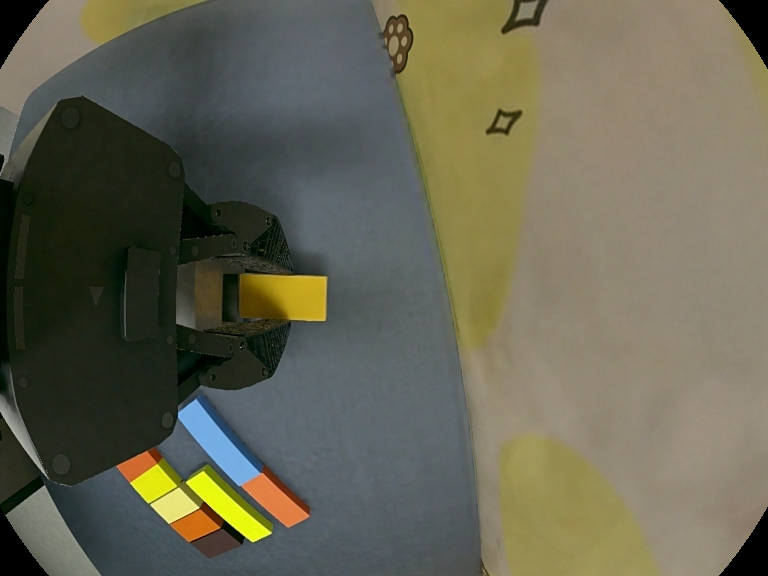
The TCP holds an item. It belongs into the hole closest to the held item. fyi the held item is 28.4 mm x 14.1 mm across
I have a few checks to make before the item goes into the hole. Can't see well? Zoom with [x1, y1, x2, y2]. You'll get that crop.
[190, 180, 370, 360]
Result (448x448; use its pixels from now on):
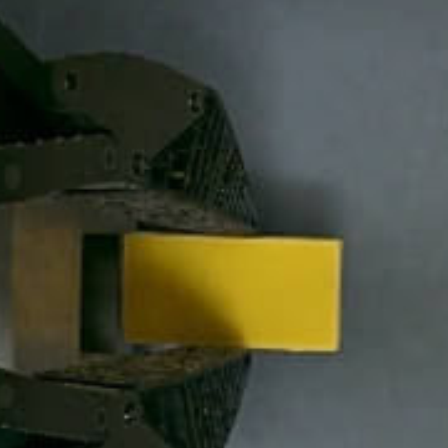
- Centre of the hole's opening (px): (99, 295)
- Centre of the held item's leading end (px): (130, 285)
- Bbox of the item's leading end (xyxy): [122, 232, 139, 342]
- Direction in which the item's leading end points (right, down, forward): [-0.99, -0.04, -0.14]
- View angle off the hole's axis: 58.2°
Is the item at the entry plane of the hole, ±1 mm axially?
No
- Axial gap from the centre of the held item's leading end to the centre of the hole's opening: 6.2 mm
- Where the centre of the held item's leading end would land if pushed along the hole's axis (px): (111, 284)
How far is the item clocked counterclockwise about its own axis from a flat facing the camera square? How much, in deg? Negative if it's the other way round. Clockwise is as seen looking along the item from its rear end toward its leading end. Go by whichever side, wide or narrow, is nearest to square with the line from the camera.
+5.7
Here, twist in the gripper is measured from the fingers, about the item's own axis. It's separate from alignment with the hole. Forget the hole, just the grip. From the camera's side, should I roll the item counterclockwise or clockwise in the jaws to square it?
clockwise
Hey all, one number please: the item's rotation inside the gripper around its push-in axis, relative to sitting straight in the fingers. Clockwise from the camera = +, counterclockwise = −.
-5.3°
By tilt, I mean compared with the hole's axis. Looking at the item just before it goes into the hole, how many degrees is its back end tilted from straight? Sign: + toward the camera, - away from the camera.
-11.3°
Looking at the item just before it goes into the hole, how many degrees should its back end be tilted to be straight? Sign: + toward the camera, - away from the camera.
+11.3°
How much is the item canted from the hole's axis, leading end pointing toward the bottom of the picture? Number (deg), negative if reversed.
+0.6
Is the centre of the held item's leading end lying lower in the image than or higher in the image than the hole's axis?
Higher
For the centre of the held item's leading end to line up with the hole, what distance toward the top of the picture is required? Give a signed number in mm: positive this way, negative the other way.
-3.0
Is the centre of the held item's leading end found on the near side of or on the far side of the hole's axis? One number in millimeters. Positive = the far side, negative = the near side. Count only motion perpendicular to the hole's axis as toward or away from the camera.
+6.0
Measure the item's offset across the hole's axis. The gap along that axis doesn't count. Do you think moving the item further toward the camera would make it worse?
No
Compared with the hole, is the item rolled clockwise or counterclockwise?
Counterclockwise
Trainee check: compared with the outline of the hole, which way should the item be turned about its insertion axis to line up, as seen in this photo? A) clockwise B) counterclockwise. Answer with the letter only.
A
